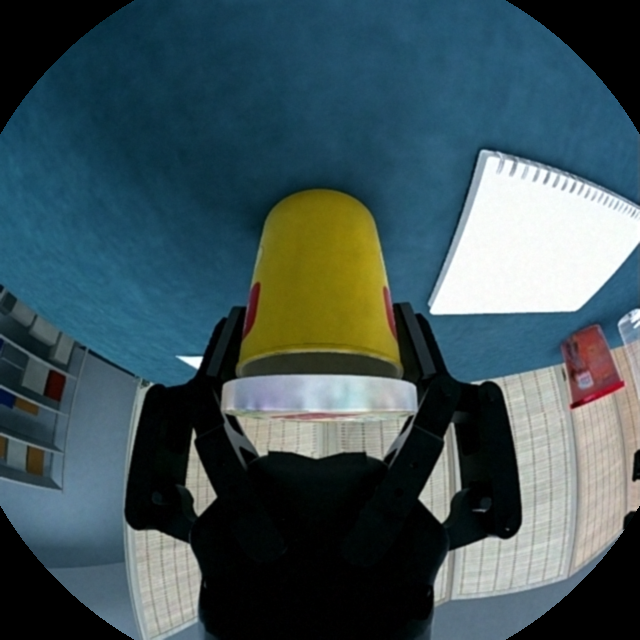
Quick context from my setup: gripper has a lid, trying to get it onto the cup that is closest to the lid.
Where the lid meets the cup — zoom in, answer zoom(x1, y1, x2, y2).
zoom(210, 200, 520, 510)
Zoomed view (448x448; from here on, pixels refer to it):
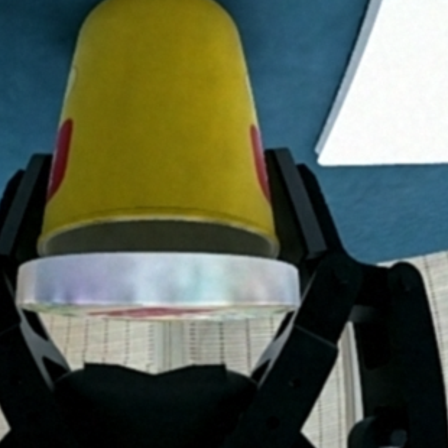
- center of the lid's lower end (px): (158, 282)
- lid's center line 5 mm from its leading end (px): (157, 301)
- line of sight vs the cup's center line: 74°
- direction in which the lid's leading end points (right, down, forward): [0.01, -0.90, 0.43]
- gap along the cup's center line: 7 mm
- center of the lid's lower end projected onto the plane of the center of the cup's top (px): (158, 257)
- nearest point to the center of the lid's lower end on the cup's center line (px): (158, 286)

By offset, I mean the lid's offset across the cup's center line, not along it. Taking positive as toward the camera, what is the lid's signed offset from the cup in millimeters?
+6 mm

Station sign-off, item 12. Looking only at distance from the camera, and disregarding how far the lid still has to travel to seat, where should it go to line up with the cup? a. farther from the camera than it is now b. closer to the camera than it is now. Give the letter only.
a

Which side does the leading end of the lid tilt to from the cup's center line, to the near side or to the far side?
near side

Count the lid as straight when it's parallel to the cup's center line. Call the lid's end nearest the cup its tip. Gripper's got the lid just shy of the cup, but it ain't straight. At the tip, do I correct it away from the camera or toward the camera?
Away
